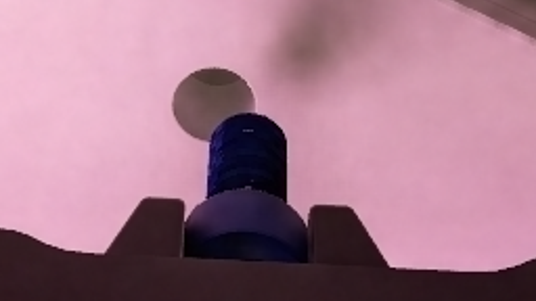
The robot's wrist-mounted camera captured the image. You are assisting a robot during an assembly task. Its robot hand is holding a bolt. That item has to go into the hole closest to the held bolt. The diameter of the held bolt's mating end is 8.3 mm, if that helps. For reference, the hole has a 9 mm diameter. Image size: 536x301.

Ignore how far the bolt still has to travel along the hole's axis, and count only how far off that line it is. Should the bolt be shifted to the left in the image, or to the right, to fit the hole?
It should be shifted to the left.
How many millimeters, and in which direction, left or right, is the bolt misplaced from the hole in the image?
3.9 mm, right
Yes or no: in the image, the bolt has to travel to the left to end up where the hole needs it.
Yes
